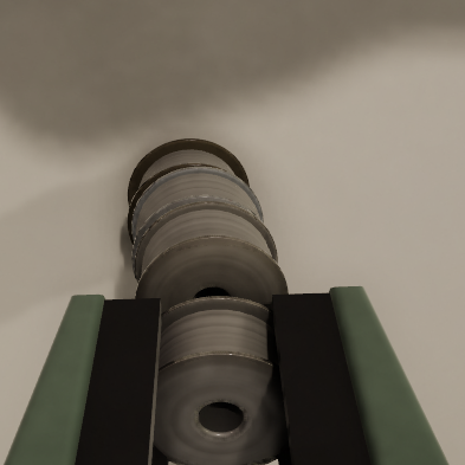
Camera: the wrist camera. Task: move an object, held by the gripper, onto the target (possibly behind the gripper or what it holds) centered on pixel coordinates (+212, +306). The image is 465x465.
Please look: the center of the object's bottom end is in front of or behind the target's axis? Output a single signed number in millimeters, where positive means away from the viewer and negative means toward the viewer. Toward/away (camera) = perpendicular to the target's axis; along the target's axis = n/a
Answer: 3.9
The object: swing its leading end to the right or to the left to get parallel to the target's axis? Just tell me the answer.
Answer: left
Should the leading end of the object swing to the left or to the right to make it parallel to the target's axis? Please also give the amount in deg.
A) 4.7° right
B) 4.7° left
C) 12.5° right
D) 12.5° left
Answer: B
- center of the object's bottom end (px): (218, 353)
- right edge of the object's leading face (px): (299, 346)
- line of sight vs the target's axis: 35.6°
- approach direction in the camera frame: [-0.03, -0.44, 0.90]
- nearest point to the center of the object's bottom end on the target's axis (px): (216, 330)
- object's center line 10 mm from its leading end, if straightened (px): (226, 403)
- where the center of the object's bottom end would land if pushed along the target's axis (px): (215, 328)
